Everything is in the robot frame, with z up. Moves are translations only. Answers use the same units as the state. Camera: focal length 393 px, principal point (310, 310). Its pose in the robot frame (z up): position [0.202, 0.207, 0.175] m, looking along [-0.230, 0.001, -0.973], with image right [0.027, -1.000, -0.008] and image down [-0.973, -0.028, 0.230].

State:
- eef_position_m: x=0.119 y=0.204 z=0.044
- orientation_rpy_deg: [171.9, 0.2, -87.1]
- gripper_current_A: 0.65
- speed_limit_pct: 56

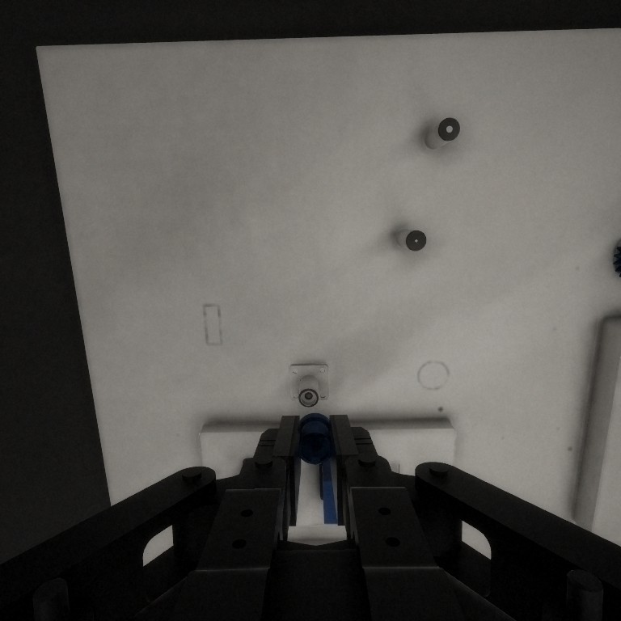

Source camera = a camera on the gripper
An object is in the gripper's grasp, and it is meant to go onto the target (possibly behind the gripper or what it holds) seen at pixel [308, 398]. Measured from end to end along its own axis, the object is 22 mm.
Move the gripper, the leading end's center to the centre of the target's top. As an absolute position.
x=0.129 y=0.207 z=0.037

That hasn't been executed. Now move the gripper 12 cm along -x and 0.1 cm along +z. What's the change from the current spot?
x=-0.120 y=0.000 z=0.001
